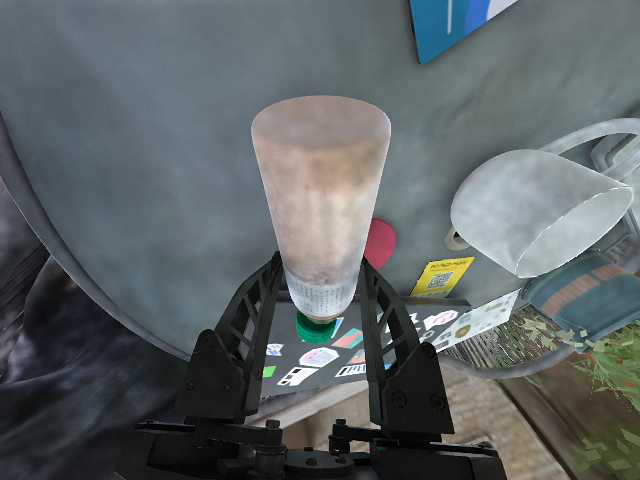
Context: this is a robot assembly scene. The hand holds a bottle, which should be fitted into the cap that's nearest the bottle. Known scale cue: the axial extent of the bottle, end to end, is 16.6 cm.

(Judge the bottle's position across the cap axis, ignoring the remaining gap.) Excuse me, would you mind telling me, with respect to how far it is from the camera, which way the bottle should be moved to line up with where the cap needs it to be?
Farther from the camera

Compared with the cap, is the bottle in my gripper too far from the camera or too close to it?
It's too close to the camera.

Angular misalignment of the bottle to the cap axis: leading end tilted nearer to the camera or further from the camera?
further

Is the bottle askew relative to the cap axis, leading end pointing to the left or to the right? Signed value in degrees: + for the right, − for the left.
4.1
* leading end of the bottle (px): (322, 305)
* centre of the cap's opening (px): (316, 316)
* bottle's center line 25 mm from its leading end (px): (321, 293)
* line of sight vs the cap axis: 41.0 degrees
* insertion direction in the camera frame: [-0.10, 0.86, 0.50]
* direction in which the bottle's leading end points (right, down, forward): [0.01, 0.65, 0.76]
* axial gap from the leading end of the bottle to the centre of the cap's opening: 19.6 mm
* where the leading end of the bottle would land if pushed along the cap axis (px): (319, 320)
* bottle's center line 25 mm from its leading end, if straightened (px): (325, 285)
